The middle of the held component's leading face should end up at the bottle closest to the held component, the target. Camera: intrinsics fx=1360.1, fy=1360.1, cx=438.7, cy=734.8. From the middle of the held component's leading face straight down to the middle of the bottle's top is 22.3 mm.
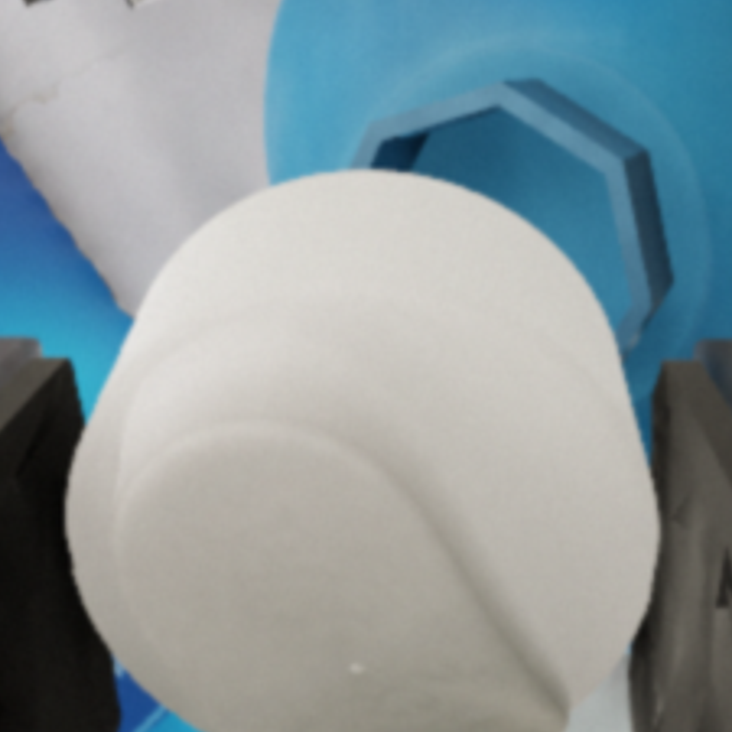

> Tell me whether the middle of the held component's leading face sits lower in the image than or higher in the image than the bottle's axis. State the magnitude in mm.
Lower, 5.8 mm
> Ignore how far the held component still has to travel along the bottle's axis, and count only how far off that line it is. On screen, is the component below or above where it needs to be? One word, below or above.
below
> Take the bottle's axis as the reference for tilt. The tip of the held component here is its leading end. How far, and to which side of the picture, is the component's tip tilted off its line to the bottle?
15.3° to the left
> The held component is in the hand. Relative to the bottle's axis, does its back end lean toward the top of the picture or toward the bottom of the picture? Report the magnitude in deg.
Down, 15.2°
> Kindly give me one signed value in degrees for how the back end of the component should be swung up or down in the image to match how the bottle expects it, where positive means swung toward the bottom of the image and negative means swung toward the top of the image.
-15.2°
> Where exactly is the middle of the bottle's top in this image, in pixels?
[477, 277]
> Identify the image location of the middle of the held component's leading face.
[375, 423]
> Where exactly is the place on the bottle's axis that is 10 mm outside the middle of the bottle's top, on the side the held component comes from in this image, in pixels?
[439, 298]
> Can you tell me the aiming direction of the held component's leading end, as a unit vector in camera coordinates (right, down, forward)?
[0.01, -0.67, 0.74]
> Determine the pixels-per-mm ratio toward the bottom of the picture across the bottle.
13.9
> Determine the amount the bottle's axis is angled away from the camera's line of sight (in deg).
16.8°
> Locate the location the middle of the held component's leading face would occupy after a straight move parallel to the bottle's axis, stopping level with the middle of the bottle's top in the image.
[467, 355]
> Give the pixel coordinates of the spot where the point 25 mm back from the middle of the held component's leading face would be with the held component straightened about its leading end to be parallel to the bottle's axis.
[206, 548]
